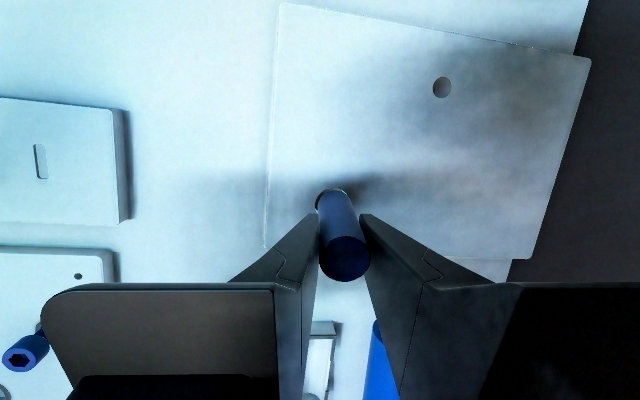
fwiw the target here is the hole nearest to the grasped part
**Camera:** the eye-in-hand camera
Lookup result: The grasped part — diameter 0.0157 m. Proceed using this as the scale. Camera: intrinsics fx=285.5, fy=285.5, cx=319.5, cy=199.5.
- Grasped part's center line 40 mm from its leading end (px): (342, 246)
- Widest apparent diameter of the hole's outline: 35 px
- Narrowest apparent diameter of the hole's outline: 33 px
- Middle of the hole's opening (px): (332, 205)

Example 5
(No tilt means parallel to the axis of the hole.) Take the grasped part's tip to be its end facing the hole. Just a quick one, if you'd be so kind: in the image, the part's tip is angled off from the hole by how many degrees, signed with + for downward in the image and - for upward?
-3°
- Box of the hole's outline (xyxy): [315, 188, 349, 222]
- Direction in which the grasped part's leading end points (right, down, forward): [-0.02, -0.31, 0.95]
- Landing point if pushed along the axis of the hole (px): (333, 204)

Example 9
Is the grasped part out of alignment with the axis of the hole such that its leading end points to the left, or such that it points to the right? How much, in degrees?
Right, 8 degrees

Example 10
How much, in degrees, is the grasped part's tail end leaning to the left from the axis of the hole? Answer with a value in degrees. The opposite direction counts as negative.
8
